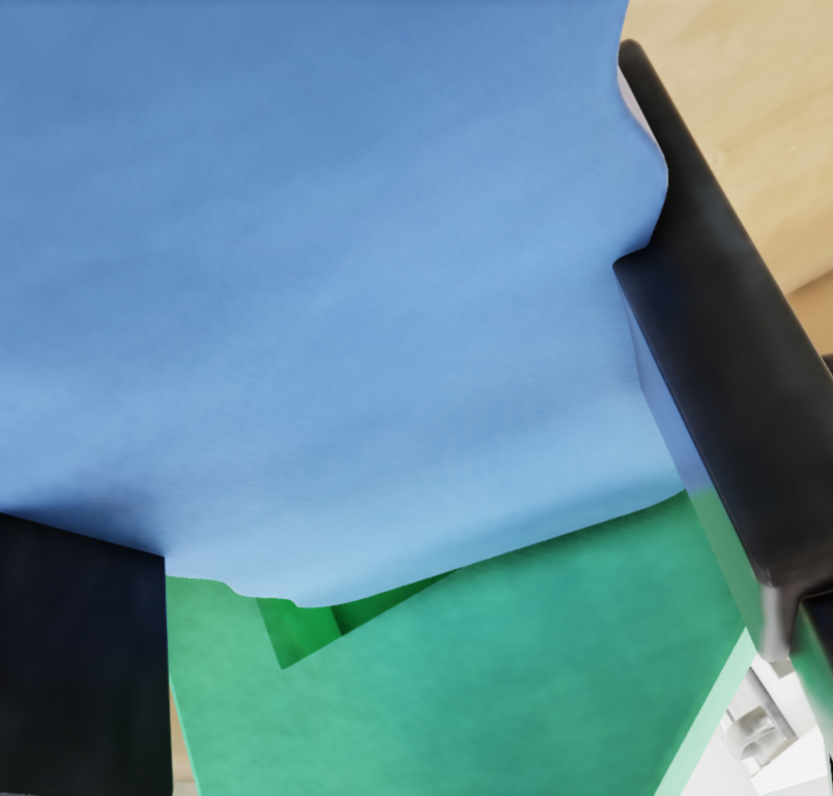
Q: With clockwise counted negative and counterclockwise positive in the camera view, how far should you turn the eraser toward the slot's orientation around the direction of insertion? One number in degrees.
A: +12°

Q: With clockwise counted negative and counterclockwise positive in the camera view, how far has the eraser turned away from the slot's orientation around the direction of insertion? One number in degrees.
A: -12°

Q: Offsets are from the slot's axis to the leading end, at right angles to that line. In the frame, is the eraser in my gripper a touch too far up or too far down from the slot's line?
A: up

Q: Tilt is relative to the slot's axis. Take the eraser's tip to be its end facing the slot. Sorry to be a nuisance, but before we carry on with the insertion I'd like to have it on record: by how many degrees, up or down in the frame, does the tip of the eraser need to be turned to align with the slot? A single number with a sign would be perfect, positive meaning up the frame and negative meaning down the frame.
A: -5°

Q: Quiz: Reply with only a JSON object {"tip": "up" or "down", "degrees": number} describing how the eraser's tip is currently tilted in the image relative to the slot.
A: {"tip": "up", "degrees": 5}

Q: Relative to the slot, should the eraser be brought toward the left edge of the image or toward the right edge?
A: It should be brought toward the left edge.
